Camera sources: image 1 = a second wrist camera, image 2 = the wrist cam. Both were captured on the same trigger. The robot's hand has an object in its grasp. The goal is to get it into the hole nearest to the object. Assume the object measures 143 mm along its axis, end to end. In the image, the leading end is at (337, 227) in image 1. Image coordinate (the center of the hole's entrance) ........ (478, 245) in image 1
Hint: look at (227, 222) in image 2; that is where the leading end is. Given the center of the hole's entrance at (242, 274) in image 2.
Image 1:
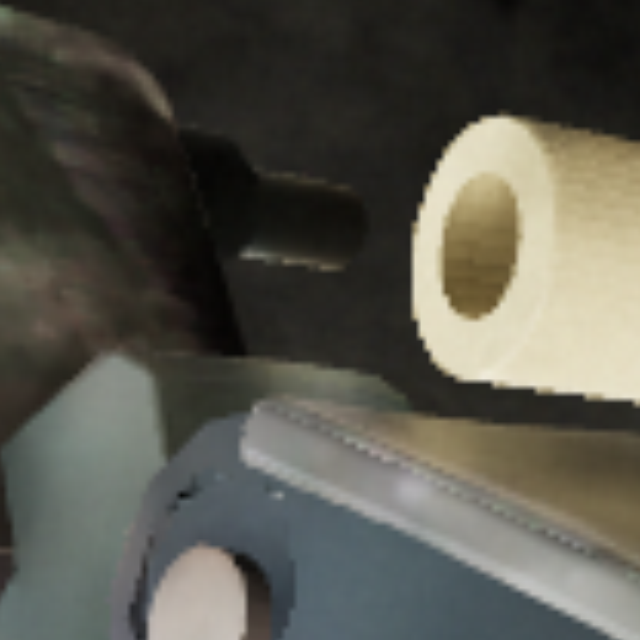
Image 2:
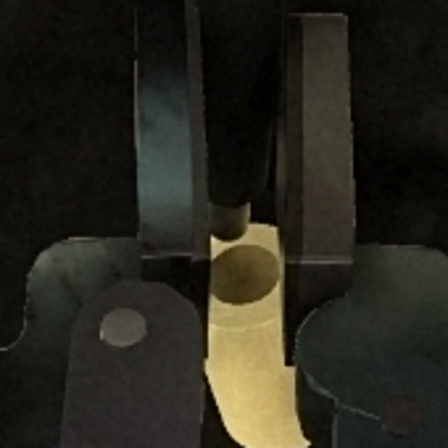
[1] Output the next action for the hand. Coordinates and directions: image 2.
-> Tilt the object's rear end 9 degrees to the left and 14 degrees away from the viewer, pivoting on its leading end. Shift the object 1 mm away from the viewer. Then slide it straight in.
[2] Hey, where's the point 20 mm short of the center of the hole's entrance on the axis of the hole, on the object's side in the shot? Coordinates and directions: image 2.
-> (216, 182)
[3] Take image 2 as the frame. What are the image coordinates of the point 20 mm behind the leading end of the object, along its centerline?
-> (231, 144)
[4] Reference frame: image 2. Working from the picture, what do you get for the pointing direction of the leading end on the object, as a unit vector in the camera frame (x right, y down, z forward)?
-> [-0.10, 0.51, 0.85]
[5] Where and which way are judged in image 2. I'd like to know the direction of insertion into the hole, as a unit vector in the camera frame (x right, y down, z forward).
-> [0.12, 0.67, 0.73]
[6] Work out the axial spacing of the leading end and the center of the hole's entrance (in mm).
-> 12
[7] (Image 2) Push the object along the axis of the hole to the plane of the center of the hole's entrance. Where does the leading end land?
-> (243, 277)
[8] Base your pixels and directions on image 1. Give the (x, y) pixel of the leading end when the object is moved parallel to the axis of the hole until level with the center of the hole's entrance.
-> (480, 251)
